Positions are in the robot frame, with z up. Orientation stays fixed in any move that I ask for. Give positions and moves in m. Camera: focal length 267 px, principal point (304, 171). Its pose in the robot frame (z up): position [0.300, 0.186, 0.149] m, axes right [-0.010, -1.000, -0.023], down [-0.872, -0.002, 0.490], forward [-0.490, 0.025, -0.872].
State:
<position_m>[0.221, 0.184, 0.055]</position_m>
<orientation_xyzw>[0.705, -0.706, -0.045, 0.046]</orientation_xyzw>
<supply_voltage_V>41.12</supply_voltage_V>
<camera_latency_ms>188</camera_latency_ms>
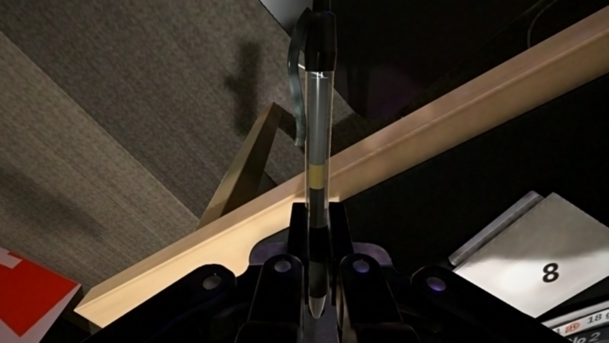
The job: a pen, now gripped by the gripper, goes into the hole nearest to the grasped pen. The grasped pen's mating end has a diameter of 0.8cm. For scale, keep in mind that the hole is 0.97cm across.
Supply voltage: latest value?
41.12 V
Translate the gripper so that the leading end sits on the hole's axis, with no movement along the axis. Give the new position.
[0.221, 0.184, 0.047]
